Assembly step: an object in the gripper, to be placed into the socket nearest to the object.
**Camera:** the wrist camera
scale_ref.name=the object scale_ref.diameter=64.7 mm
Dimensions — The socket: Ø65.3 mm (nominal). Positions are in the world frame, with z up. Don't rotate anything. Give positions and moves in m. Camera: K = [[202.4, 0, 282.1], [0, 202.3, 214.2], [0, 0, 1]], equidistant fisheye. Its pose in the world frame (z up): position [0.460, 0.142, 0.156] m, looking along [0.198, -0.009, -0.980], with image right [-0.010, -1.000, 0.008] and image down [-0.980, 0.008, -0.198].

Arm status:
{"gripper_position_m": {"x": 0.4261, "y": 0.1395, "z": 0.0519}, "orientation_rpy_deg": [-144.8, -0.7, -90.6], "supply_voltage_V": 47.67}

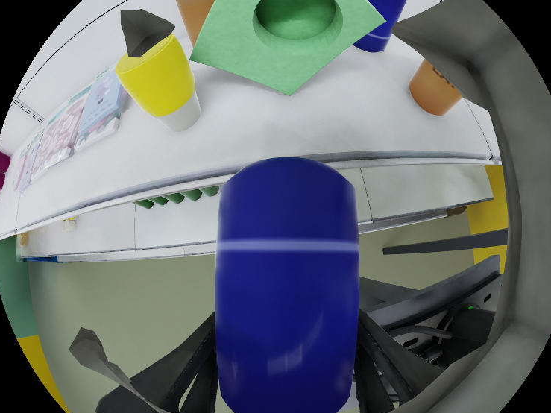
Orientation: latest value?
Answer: [-144.8, -0.7, -90.6]

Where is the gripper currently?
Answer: {"x": 0.4261, "y": 0.1395, "z": 0.0519}

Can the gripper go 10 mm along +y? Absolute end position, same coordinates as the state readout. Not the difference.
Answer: {"x": 0.4261, "y": 0.1495, "z": 0.0519}

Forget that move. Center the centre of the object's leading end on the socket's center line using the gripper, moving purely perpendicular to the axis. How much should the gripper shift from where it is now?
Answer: {"x": 0.0000, "y": -0.0094, "z": 0.0258}
